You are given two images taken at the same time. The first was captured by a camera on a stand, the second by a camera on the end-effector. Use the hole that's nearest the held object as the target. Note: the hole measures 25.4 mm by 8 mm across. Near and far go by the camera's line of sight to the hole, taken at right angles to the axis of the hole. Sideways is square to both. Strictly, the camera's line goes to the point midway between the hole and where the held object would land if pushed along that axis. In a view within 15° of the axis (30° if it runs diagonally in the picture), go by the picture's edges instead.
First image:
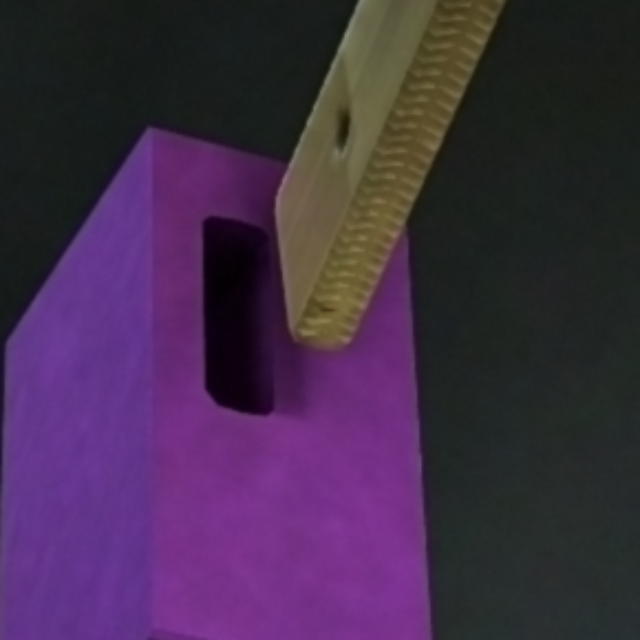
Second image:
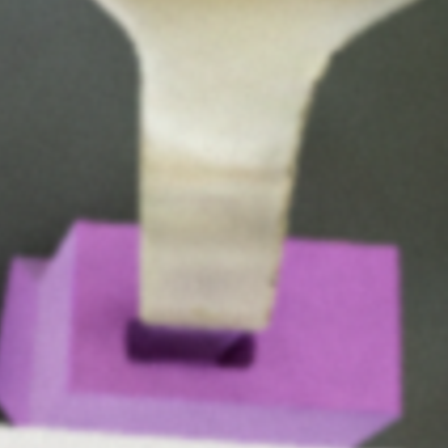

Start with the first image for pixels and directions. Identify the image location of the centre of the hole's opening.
[238, 313]
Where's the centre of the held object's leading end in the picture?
[305, 283]
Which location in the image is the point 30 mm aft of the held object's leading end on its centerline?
[407, 66]
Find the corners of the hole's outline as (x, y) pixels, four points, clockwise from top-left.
[202, 210], [269, 228], [274, 420], [205, 403]
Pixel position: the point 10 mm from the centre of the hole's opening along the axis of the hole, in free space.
[277, 262]
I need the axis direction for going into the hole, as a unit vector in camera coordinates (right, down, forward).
[-0.39, 0.50, 0.77]
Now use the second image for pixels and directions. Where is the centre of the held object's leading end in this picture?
[204, 311]
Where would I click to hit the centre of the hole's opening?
[190, 344]
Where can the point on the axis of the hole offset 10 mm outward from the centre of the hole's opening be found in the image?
[202, 331]
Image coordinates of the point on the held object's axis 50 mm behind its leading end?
[213, 260]
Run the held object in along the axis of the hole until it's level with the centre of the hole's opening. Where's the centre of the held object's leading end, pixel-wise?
[194, 322]
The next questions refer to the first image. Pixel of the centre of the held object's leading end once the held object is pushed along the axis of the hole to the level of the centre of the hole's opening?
[271, 326]
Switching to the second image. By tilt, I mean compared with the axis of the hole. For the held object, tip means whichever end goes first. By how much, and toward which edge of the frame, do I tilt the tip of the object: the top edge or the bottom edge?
5° toward the bottom edge
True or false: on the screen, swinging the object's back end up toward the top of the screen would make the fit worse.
False
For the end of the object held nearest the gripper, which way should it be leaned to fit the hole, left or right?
right
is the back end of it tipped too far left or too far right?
left
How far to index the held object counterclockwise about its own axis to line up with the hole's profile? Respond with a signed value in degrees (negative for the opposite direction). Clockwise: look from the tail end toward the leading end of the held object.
1
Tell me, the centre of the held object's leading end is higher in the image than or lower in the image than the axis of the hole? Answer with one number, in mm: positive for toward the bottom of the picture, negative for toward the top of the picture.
-3.9
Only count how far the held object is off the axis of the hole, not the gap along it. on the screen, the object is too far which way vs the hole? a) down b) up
b
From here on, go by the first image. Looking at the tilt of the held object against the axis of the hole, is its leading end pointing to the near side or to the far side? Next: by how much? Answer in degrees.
Near side, 7°
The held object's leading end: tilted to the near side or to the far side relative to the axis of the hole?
Near side
